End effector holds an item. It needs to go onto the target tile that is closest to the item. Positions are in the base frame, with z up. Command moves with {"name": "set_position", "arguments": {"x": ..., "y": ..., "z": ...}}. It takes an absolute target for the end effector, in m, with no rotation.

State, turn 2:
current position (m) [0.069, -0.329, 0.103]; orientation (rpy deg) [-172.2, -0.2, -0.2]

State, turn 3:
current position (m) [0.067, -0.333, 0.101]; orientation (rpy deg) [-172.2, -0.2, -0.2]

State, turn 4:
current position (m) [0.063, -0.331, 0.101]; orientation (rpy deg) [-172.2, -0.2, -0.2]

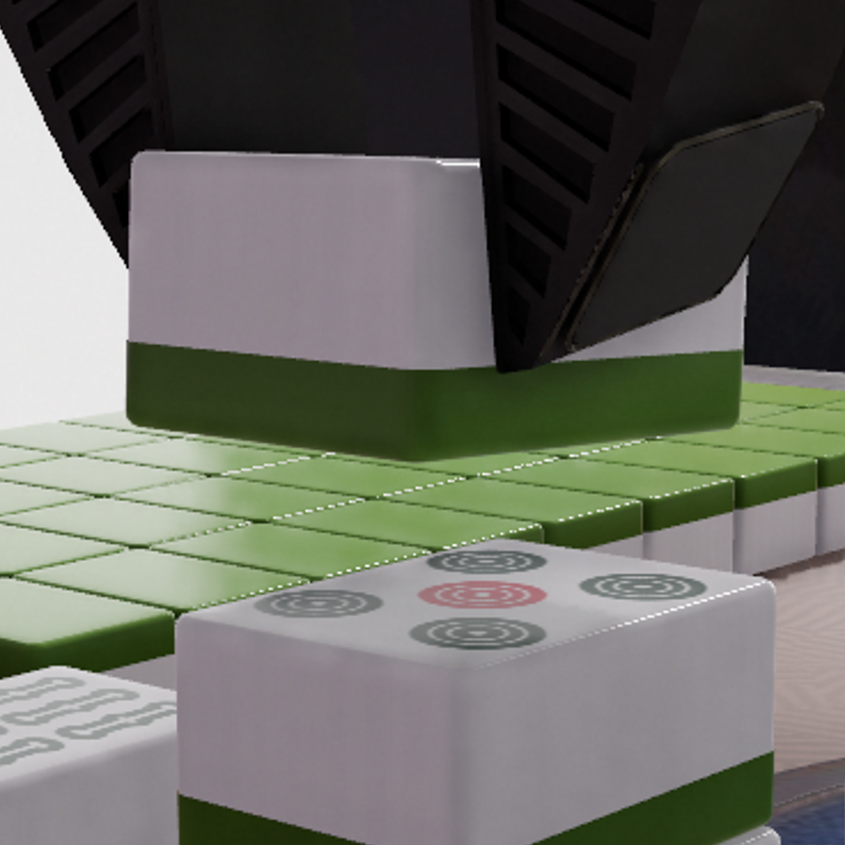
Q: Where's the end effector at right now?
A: [0.063, -0.331, 0.101]
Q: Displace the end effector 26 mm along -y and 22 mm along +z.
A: {"name": "set_position", "arguments": {"x": 0.063, "y": -0.357, "z": 0.123}}
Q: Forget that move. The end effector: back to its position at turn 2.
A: {"name": "set_position", "arguments": {"x": 0.069, "y": -0.329, "z": 0.103}}
